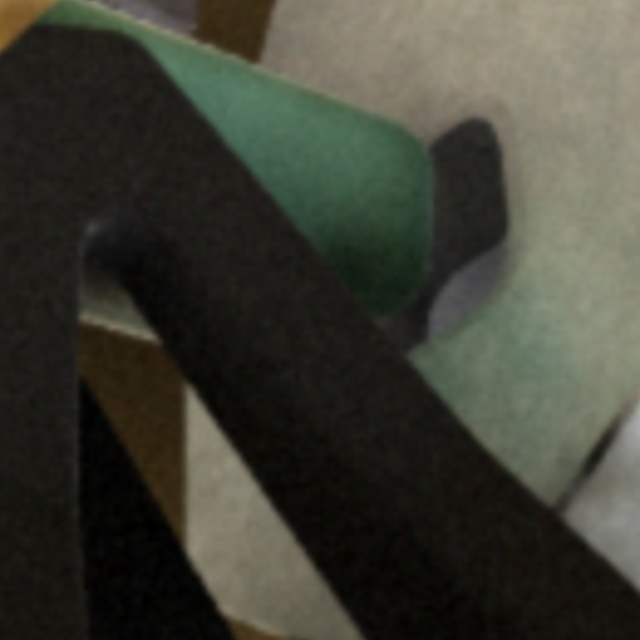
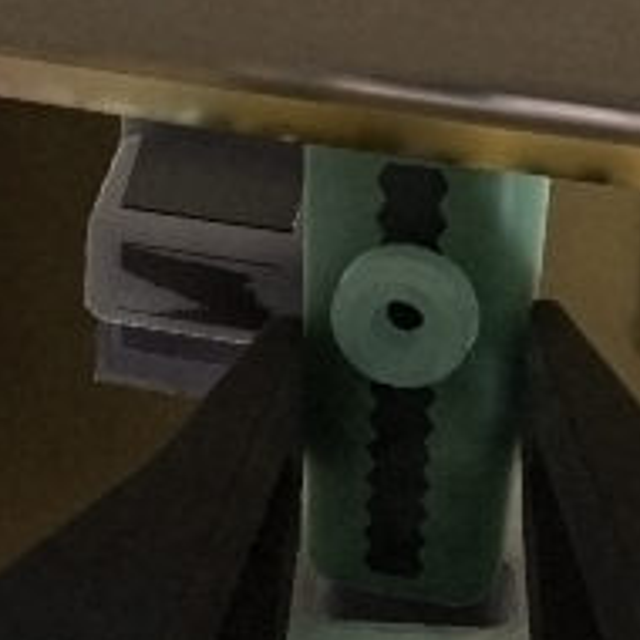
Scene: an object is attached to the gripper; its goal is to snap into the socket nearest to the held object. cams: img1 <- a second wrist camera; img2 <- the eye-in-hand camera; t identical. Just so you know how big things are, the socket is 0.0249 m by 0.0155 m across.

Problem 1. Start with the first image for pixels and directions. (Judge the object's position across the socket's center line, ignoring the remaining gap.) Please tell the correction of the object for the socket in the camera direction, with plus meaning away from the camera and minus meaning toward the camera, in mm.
-1.6 mm
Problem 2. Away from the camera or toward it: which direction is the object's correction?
Toward the camera.
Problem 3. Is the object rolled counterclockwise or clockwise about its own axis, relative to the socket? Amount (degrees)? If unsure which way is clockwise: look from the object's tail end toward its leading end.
clockwise, 13 deg
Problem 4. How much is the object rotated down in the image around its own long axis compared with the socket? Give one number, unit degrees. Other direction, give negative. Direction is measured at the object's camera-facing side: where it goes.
+13
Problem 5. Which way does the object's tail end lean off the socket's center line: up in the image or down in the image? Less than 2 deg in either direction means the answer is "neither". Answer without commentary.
neither
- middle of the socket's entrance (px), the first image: [394, 265]
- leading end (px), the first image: [358, 263]
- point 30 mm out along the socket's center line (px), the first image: [36, 138]
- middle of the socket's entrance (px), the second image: [417, 587]
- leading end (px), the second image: [404, 573]
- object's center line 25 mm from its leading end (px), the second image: [415, 405]
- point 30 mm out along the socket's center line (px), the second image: [434, 384]
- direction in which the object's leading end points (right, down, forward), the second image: [-0.04, 0.98, 0.22]
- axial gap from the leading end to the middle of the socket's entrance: 2.0 mm
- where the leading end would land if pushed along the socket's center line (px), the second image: [403, 584]
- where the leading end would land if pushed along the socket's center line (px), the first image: [379, 270]
